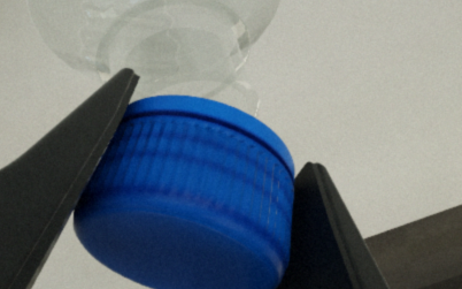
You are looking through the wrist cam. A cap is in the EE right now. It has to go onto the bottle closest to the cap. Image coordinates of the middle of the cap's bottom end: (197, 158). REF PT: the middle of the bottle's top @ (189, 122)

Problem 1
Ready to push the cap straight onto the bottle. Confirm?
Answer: Not yet. Swing the cap's back end 23° to the right and 4° further from the camera, pivoting on its leading end. Then push it straight on.
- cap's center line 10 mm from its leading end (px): (183, 215)
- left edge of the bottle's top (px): (117, 139)
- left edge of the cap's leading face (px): (110, 148)
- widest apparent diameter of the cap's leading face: 192 px
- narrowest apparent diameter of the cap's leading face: 106 px
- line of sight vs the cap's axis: 58°
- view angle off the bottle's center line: 55°
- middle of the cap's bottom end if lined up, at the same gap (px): (197, 159)
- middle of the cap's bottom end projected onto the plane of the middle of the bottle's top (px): (189, 121)
